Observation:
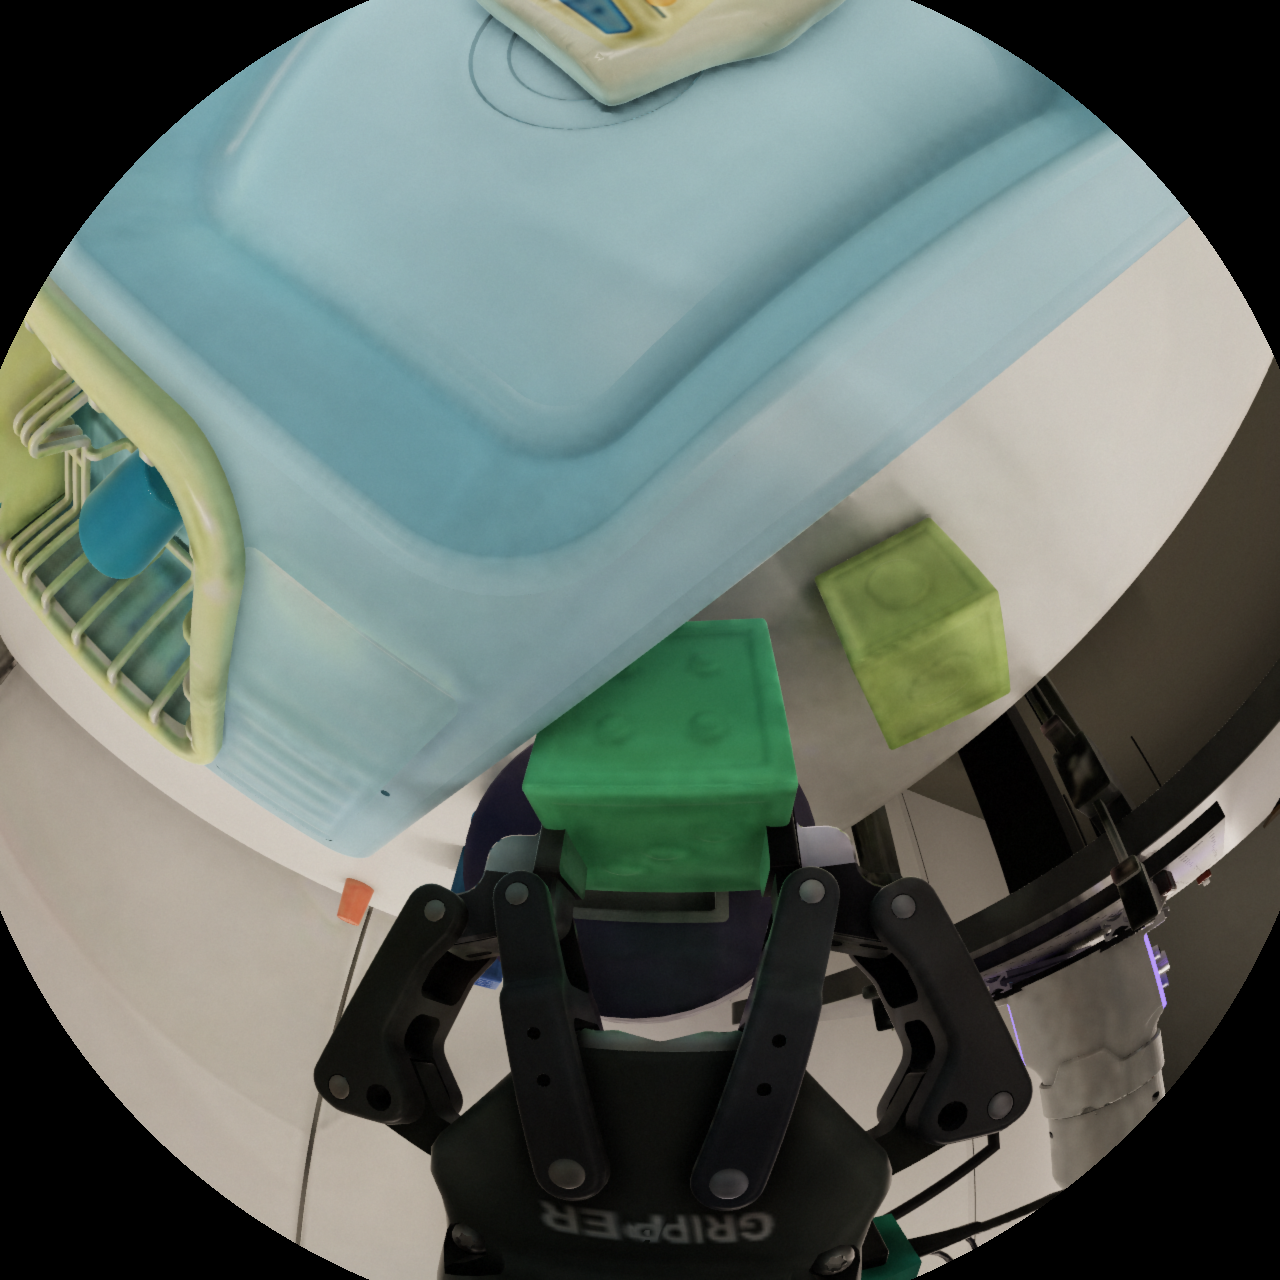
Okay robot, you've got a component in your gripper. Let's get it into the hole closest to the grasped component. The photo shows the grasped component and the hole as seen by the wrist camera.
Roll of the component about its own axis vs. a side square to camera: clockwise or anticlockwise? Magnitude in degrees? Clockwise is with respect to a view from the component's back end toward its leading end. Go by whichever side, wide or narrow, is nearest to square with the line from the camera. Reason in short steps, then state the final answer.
Across its leading end, its midline runs from [592, 813] to [765, 810]
Square to the camera, that would run from [591, 821] to [764, 803]
So it's rolled about 6° clockwise
=> 6° clockwise
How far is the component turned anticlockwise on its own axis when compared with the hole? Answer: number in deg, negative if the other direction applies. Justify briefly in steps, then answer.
Across its leading end, its midline runs from [592, 813] to [765, 810]
Matched to the hole, that would run from [592, 813] to [765, 810]
So it's rolled about 0°
=> 0
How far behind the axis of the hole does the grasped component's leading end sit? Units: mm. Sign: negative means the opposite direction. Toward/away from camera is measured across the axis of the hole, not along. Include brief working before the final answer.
Leading end at [678, 814], hole at [634, 837]
Gap along the axis ≈ 22.9 mm
Pushed straight in, it lands at [680, 846]
Its miss has a component of 16.2 px toward the viewer
Scale that way ≈ 2.46 px/mm
Offset = 16.2 / 2.46 = 6.6 mm
=> -6.6
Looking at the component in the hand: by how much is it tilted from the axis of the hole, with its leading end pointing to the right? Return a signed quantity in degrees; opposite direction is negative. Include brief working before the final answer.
Leading end at [678, 814]
50 mm back along its center line: [666, 702]
If it were straight, that would be at [669, 704]
The difference has a component of 2.3 px to the left
At about 4.31 px/mm, that's 2.3 / 4.31 = 0.5 mm
Its back end leans asin(0.5 / 50) = 1° that way, so its leading end points to the right
=> +1
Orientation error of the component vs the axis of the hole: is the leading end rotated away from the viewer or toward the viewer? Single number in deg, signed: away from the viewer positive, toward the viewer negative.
-1
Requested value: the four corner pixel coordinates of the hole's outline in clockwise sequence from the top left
[569, 773], [713, 772], [716, 911], [544, 904]
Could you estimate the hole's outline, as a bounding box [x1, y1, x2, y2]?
[544, 772, 716, 911]
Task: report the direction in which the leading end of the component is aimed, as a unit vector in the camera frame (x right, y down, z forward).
[0.11, 0.78, 0.61]
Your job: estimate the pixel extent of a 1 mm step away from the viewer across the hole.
2.4
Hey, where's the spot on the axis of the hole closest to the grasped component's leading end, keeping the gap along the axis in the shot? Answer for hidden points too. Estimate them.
[626, 804]
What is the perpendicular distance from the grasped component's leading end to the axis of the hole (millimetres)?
16.7
